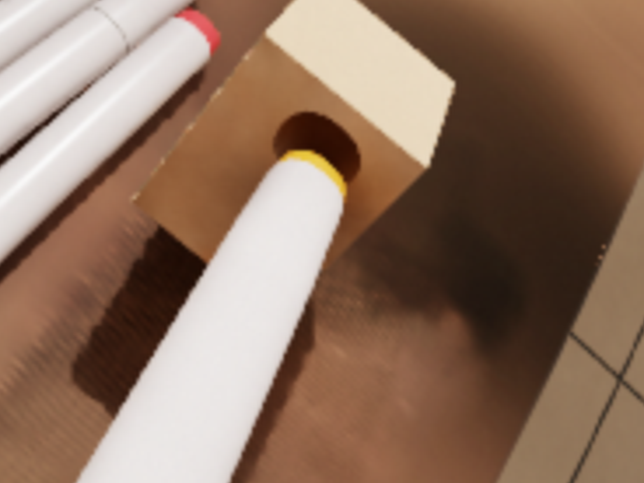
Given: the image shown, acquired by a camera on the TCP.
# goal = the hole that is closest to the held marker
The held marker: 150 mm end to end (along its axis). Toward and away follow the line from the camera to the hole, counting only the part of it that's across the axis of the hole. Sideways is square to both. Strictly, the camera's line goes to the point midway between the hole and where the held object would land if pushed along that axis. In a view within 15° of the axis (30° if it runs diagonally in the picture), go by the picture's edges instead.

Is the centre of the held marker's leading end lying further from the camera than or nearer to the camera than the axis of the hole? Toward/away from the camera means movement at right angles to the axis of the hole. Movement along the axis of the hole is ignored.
further
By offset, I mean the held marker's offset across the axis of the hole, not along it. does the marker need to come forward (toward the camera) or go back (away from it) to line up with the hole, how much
forward, 5.8 mm
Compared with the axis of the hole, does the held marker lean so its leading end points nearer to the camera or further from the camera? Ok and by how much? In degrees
1° nearer
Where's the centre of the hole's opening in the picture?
[316, 152]
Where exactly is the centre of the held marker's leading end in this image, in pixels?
[309, 182]
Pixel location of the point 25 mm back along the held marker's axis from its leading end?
[274, 251]
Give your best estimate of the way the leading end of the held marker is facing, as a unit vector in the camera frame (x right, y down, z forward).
[0.21, -0.35, 0.91]
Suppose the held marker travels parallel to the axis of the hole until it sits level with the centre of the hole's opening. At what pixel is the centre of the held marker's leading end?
[310, 180]
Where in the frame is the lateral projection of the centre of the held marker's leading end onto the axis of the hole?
[315, 154]
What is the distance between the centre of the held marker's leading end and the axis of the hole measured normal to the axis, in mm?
6.0
